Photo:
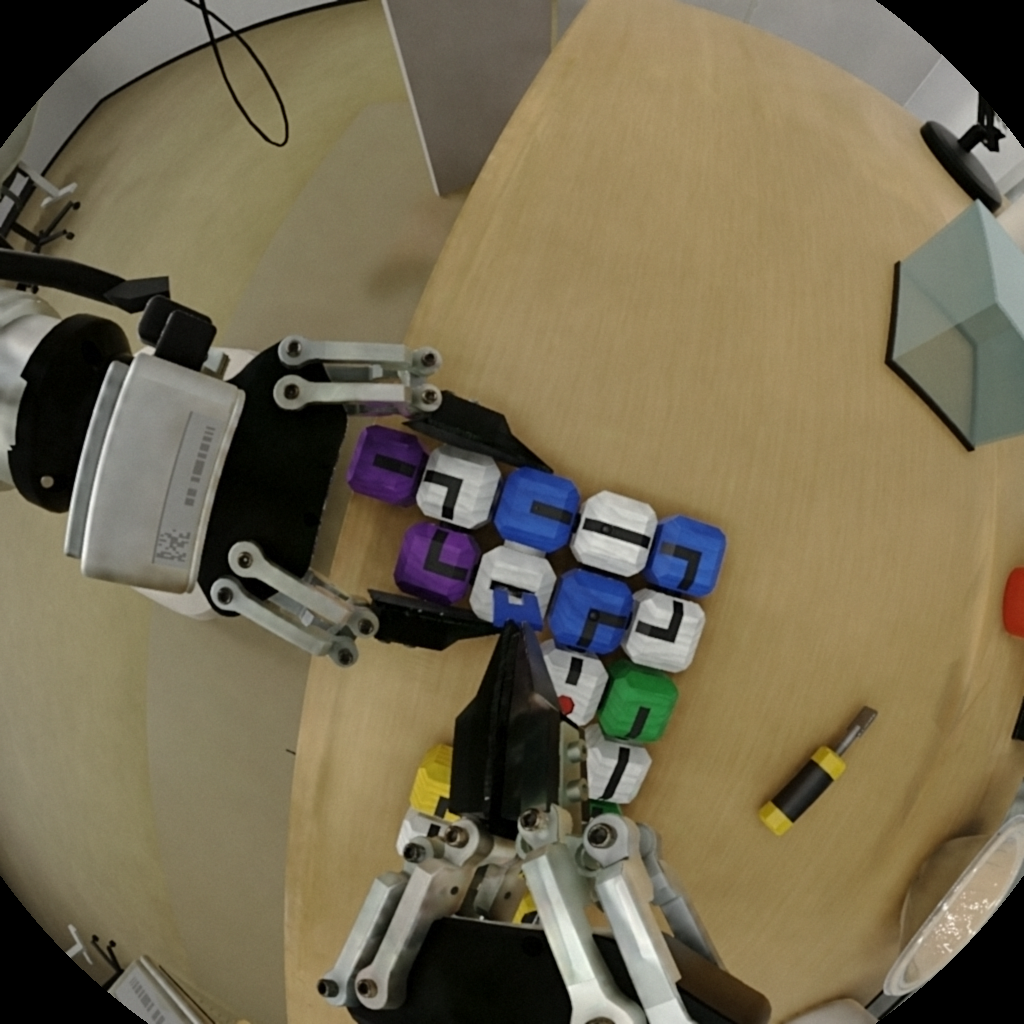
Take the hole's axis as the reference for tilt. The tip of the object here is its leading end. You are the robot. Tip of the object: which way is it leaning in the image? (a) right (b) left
b
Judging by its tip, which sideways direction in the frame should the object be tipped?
Right
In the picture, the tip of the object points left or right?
left
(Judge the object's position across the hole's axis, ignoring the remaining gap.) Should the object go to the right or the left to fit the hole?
It should go to the left.
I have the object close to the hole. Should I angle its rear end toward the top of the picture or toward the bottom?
Top
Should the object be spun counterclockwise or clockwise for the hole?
Clockwise
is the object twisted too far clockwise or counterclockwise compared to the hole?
counterclockwise
